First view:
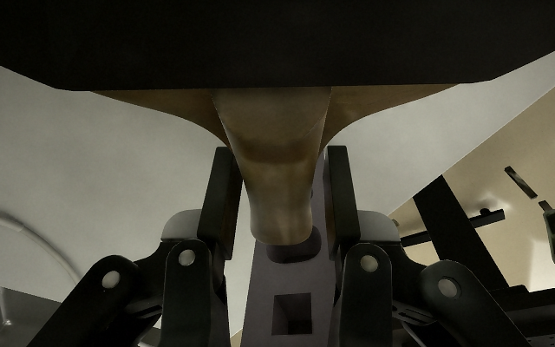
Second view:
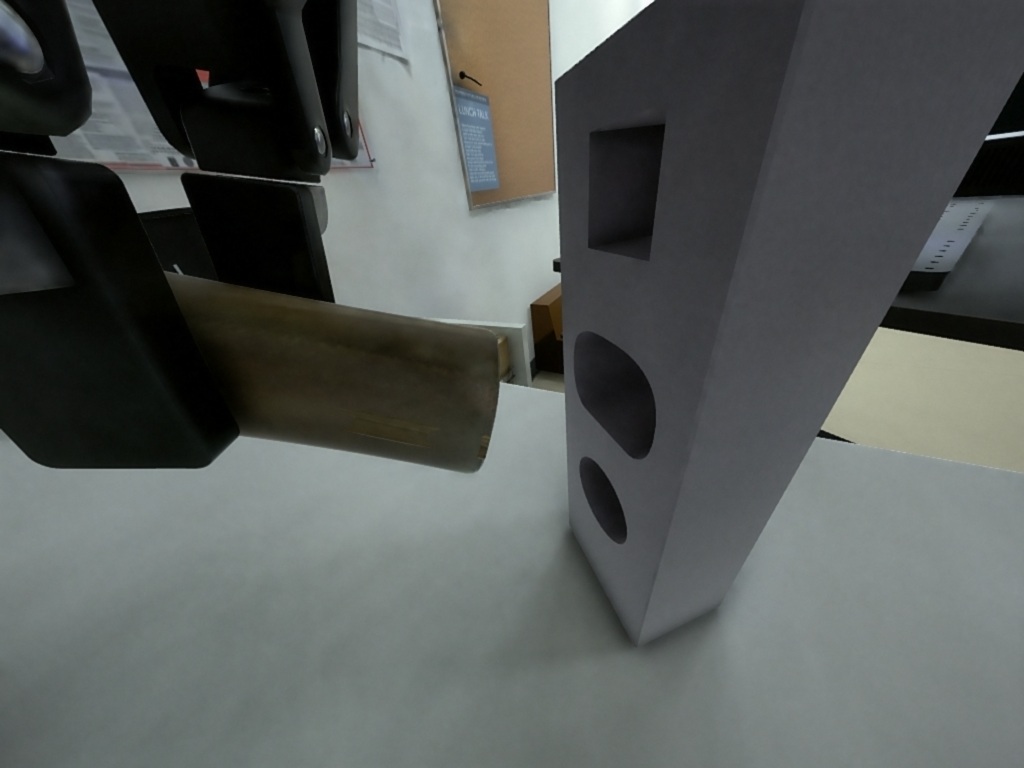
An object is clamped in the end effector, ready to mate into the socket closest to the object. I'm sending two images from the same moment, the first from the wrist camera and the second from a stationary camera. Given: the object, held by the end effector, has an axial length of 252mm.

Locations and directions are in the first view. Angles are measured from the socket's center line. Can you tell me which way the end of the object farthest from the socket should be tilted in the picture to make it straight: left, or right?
Left
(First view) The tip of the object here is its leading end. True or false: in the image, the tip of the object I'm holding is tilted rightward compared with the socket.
False
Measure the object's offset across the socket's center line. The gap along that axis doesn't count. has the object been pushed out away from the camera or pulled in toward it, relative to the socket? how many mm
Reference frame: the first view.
pulled in toward the camera, 7.7 mm
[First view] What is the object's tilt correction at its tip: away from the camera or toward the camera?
The tip needs 24° toward the camera.
